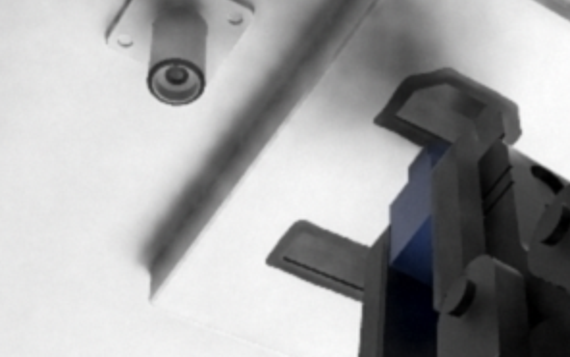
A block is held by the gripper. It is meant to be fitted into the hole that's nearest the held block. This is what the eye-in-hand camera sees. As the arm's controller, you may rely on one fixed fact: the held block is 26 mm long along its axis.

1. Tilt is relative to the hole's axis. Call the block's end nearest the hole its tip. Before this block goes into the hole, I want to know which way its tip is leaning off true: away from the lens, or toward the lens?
Away from the lens
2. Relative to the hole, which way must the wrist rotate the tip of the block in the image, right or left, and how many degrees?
Left, 4.3 degrees
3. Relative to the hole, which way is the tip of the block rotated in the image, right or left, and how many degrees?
Right, 4.3 degrees
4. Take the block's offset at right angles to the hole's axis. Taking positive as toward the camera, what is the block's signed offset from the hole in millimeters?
-7.3 mm
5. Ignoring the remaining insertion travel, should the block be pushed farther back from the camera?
No.
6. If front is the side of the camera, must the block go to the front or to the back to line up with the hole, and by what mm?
To the front, 7.3 mm.
